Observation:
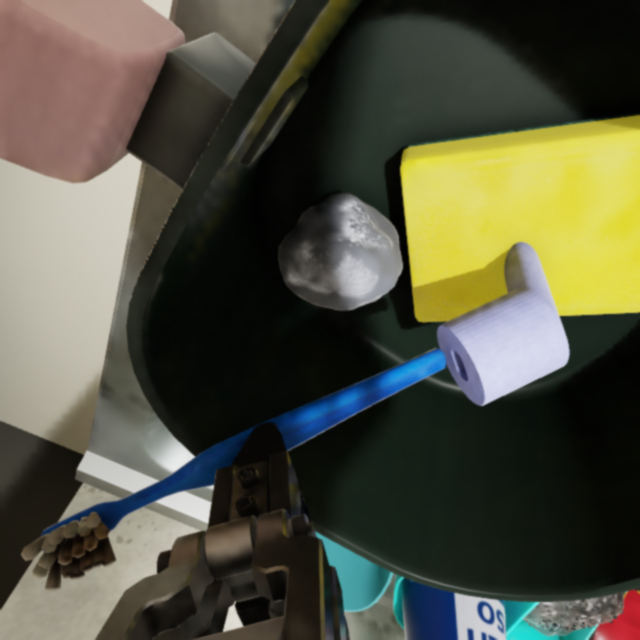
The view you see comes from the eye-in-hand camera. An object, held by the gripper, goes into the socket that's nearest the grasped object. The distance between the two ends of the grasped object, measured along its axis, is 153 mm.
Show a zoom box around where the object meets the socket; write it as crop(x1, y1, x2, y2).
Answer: crop(360, 310, 490, 440)
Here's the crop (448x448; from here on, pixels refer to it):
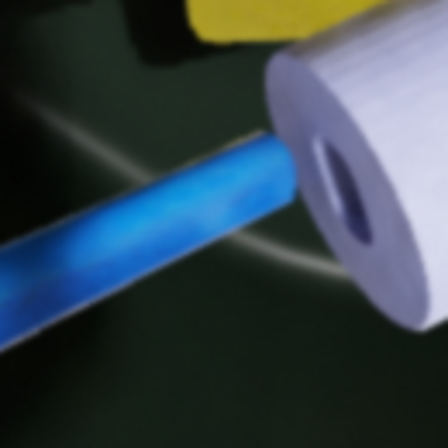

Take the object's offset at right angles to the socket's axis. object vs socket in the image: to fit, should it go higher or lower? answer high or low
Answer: low

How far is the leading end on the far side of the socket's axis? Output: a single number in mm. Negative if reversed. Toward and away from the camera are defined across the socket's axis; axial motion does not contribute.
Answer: 5

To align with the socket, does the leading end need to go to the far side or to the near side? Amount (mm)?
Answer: 5 mm to the near side

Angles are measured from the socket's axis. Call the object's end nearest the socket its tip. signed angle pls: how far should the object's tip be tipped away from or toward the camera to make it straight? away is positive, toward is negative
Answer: -13°

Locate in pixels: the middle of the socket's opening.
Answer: (343,190)

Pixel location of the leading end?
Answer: (286,161)

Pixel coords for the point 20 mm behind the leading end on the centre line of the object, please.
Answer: (140,231)

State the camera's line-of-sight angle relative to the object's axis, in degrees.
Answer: 62

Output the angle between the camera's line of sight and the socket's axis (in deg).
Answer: 74

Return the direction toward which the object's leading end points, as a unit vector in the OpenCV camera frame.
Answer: [0.88, -0.37, 0.29]

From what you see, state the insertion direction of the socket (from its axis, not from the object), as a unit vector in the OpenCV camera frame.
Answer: [0.91, -0.42, 0.07]

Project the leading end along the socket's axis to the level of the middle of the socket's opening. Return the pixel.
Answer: (307,151)

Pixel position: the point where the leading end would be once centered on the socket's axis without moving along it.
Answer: (321,201)
